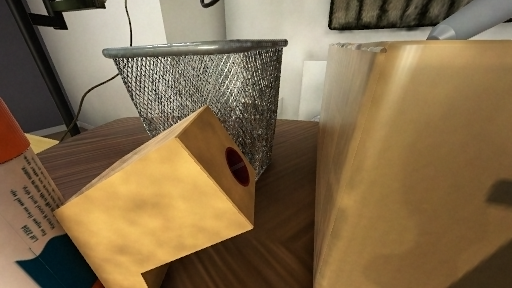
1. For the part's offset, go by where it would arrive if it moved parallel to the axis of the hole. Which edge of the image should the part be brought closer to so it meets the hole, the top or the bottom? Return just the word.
bottom

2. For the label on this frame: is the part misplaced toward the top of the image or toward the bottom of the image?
Top

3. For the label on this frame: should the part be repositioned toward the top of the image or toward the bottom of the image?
Bottom

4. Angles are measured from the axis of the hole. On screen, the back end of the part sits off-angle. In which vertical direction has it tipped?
Up

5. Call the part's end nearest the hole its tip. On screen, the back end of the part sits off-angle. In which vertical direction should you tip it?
Down

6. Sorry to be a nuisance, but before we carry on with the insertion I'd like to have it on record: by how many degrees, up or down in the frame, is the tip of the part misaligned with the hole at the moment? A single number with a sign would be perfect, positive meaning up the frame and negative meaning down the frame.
-2.6°

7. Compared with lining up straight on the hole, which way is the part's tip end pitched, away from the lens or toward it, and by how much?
Toward the lens, 9.5°

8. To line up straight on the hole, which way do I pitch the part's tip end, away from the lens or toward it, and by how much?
Away from the lens, 9.5°

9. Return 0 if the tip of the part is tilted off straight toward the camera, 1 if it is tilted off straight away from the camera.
0
